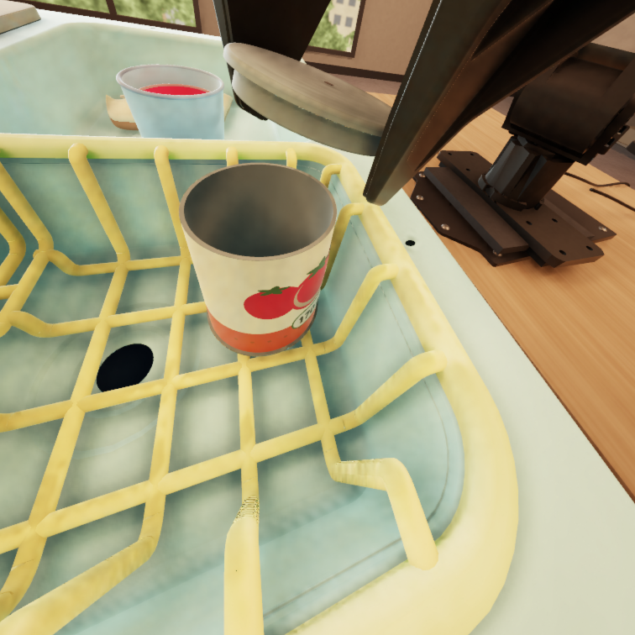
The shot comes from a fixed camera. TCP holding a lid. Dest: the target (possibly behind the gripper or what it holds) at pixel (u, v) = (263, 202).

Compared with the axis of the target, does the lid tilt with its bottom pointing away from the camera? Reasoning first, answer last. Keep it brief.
Bottom at [318, 115]
10 mm back along its center line: [333, 72]
If it were straight, that would be at [325, 71]
The difference has a component of 1.2 px away from the camera
At about 1.22 px/mm, that's 1.2 / 1.22 = 1.0 mm
Its upper end leans asin(1.0 / 10) = 6° that way, so its bottom points toward the camera
Answer: No
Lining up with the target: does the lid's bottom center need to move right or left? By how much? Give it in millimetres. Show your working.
Bottom at [318, 115], target at [263, 202]
Gap along the axis ≈ 26.8 mm
Pushed straight in, it lands at [307, 198]
Its miss has a component of 43.1 px right
Scale that way ≈ 3.31 px/mm
Offset = 43.1 / 3.31 = 13.0 mm
Answer: Left, 13.0 mm
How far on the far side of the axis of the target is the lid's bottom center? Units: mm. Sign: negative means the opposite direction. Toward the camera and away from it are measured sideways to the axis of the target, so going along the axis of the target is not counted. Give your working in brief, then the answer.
Bottom at [318, 115], target at [263, 202]
Gap along the axis ≈ 26.8 mm
Pushed straight in, it lands at [307, 198]
Its miss has a component of 7.8 px away from the camera
Scale that way ≈ 2.03 px/mm
Offset = 7.8 / 2.03 = 3.8 mm
Answer: 3.8
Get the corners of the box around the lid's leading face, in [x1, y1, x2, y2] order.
[232, 78, 392, 157]
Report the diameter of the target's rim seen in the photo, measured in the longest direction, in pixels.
149 px
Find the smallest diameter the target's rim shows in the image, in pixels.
92 px
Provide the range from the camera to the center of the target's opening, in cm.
8.2 cm
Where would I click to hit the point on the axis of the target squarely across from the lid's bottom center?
[263, 113]
